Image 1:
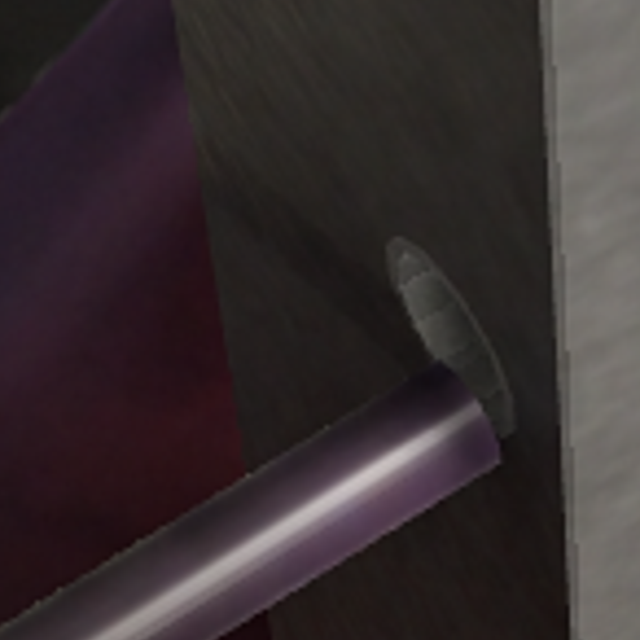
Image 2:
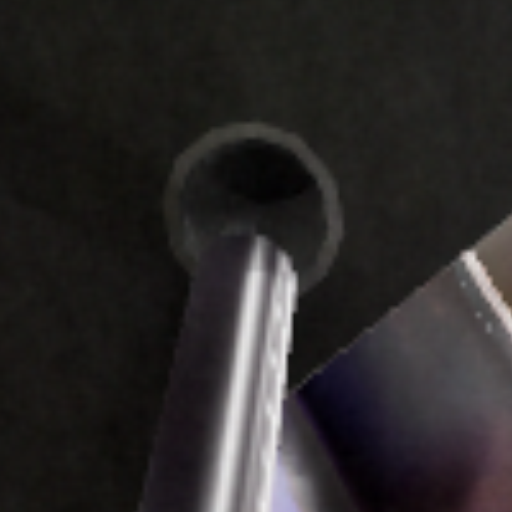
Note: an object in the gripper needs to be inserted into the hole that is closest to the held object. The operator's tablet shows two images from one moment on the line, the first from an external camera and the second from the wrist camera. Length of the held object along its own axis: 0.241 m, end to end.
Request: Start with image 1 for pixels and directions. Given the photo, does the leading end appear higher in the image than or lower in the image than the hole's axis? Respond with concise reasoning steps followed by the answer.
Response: Leading end at (467, 411), hole at (450, 337)
Gap along the axis ≈ 1.1 mm
Pushed straight in, it lands at (481, 402)
Its miss has a component of 72.6 px toward the bottom of the picture
Scale that way ≈ 15.58 px/mm
Offset = 72.6 / 15.58 = 4.7 mm
So: Lower

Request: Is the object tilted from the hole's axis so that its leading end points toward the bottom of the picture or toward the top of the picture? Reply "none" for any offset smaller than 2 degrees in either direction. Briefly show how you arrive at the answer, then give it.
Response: Leading end at (467, 411)
20 mm back along its center line: (213, 578)
If it were straight, that would be at (205, 565)
The difference has a component of 15.3 px toward the bottom of the picture
At about 15.84 px/mm, that's 15.3 / 15.84 = 1.0 mm
Its back end leans asin(1.0 / 20) = 3° that way, so its leading end points toward the top of the picture
So: Up

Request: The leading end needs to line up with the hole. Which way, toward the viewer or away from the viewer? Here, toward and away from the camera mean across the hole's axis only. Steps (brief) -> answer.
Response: Image 1: leading end at (467, 411), hole at (450, 337)
Image 2: leading end at (244, 280), hole at (252, 215)
Let g be the gap along the axis, d the offset away from image 1's camera, and s the offset downward in image 1
s ≈ 4.7 mm
In image 1 it looks 1.5 mm out along the axis: 0.96 g + 0.28 d = 1.5
In image 2 it looks 0.1 mm across the axis (right is positive): -0.95 d + 0.32 s = 0.1
Solving: g = 1.1 mm, d = 1.5 mm
So: Toward
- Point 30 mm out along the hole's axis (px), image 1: (52, 568)
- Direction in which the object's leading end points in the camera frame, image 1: [0.82, -0.52, 0.23]
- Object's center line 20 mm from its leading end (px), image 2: (231, 383)
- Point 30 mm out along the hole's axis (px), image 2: (232, 344)
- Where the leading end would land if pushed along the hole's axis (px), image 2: (244, 276)
